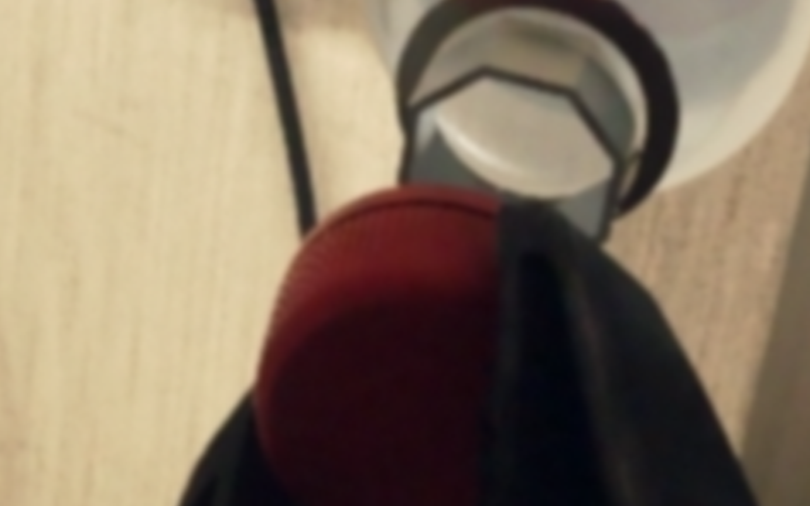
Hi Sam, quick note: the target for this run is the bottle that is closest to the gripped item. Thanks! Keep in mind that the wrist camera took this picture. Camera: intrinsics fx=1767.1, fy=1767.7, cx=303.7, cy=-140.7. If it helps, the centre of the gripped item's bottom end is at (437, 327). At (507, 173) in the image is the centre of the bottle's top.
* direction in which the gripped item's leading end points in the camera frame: [0.18, -0.30, 0.94]
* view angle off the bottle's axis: 30.4°
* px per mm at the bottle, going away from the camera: 8.1
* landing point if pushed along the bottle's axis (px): (488, 200)
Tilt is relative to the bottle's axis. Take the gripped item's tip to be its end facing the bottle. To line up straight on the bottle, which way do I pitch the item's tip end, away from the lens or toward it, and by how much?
Toward the lens, 3.1°
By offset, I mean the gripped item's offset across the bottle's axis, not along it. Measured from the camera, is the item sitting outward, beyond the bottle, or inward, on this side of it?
Outward
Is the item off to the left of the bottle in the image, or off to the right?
It's off to the left.
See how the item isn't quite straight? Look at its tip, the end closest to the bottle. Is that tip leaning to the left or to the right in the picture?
Left
